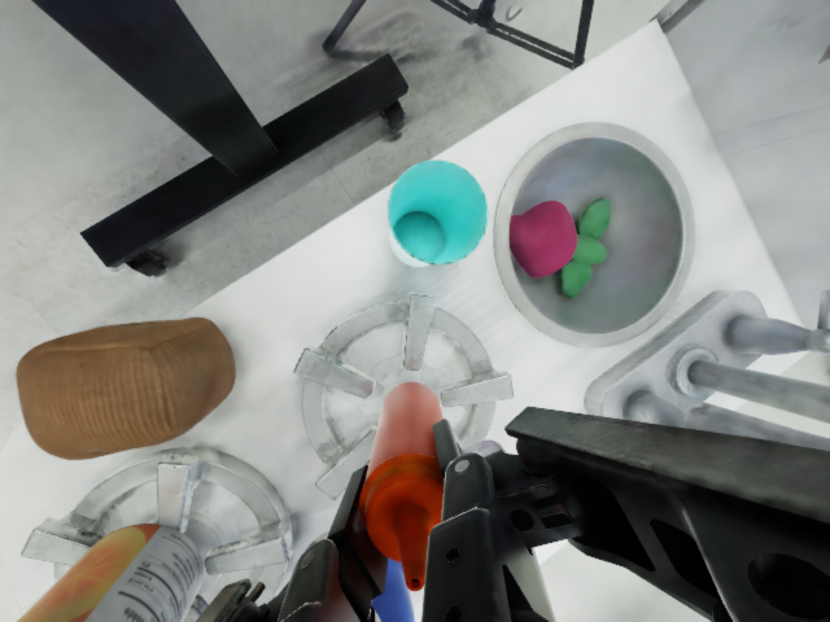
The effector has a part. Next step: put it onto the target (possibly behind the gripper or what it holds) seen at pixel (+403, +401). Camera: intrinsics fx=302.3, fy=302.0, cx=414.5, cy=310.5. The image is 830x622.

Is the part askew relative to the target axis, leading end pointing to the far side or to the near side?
Far side

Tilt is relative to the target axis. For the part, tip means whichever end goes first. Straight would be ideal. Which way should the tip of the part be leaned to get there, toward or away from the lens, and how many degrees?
Toward the lens, 3°
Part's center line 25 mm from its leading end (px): [411, 427]
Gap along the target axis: 15.1 mm
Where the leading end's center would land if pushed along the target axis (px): [408, 401]

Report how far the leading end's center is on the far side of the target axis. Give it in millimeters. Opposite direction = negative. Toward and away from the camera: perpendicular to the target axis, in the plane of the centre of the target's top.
1.1

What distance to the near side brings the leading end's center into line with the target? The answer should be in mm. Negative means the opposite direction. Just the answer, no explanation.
1.1
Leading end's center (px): [411, 410]
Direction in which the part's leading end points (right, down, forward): [-0.02, -0.05, 1.00]
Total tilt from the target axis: 7°
